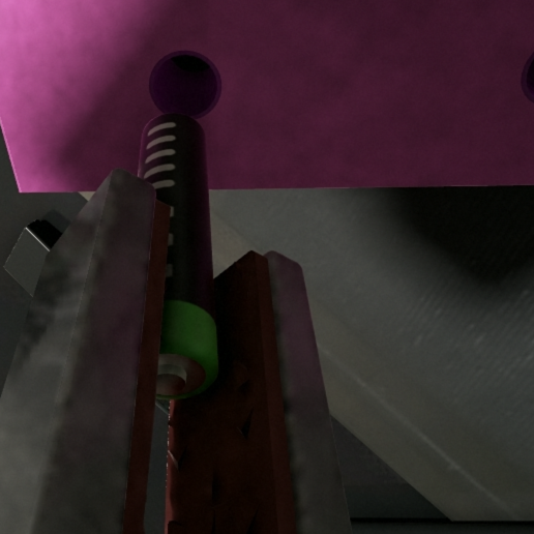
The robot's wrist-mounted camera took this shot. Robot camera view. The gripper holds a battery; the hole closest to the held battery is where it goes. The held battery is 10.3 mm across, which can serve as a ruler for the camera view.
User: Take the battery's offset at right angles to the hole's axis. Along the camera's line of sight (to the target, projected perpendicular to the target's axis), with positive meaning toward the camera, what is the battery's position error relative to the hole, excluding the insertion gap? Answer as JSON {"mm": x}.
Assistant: {"mm": 2.1}
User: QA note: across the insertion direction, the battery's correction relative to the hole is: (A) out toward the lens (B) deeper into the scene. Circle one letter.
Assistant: B
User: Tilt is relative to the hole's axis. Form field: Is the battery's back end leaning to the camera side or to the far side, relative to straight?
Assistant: The back end leans 6° to the far side.
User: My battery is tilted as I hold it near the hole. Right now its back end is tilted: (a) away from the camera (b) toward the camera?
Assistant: a
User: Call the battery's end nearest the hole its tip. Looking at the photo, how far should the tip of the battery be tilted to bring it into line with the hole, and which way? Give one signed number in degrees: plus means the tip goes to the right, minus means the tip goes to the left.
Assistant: 6°
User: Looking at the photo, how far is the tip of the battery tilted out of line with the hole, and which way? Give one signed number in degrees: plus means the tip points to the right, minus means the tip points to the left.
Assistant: -6°
